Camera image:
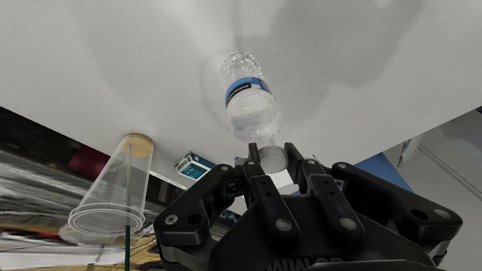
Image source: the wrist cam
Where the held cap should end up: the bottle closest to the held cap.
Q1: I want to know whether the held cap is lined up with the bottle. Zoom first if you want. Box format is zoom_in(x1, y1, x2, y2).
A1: zoom_in(230, 110, 330, 210)
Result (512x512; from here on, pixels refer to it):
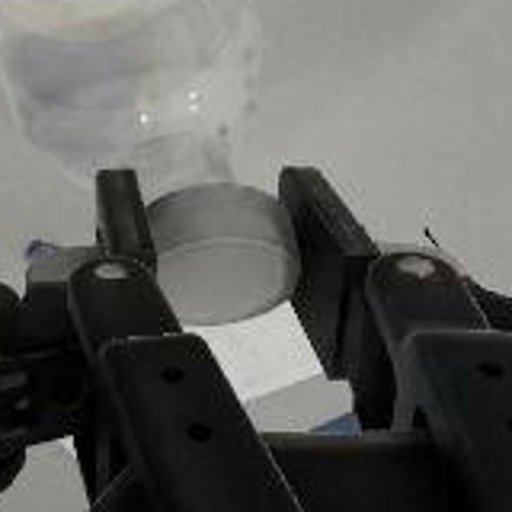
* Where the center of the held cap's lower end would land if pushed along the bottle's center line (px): [197, 199]
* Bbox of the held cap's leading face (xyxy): [127, 179, 290, 273]
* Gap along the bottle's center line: 7.5 mm
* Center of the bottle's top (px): [179, 212]
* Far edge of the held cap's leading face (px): [222, 271]
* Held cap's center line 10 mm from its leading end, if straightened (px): [223, 273]
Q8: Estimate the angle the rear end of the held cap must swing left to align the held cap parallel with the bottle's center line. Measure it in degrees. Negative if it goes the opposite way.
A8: -8
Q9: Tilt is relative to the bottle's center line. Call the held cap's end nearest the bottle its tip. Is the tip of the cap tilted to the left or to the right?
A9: The tip is tilted to the right.
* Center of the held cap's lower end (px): [208, 229]
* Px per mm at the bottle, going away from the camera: 3.4
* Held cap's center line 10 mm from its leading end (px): [215, 277]
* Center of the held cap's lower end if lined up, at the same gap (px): [188, 242]
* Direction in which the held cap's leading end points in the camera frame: [-0.02, -0.76, 0.65]
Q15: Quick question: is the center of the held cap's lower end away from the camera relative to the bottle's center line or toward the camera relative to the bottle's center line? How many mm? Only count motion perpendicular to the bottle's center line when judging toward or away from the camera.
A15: 1.8 mm toward
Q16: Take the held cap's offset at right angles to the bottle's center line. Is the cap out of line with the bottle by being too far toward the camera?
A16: Yes
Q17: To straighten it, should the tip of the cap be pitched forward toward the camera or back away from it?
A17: The tip should be pitched back away from the camera.
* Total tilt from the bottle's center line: 9°
